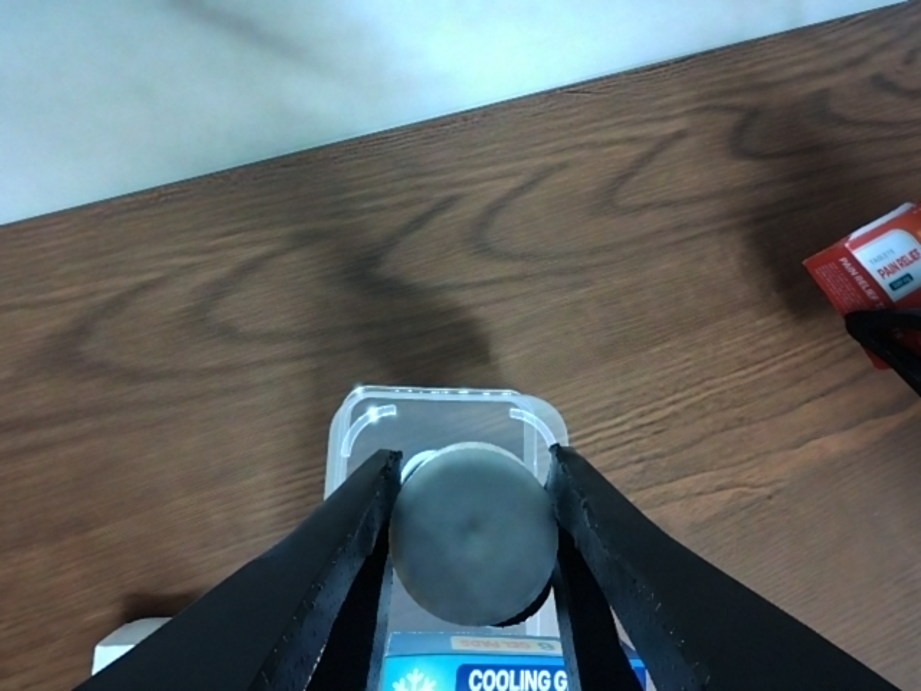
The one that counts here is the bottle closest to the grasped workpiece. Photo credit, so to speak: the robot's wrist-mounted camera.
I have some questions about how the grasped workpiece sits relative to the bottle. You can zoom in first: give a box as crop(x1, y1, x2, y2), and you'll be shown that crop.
crop(340, 341, 690, 691)
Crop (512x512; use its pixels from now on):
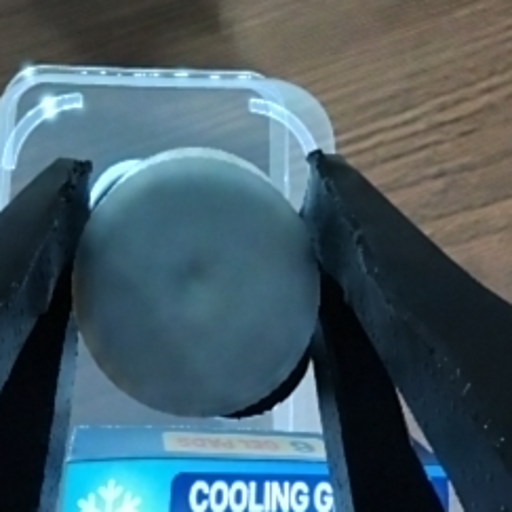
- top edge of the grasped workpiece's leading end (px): [195, 147]
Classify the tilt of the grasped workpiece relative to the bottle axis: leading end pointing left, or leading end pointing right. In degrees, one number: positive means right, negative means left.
+8
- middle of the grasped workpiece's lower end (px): [195, 257]
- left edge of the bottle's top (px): [152, 334]
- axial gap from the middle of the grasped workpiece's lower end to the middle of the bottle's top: 7.0 mm
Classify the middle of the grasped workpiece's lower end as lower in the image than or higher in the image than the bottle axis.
higher
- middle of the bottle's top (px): [237, 331]
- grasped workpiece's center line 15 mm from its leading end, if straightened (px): [213, 281]
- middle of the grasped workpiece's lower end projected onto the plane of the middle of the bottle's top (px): [189, 248]
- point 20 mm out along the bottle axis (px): [270, 381]
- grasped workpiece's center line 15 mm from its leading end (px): [195, 285]
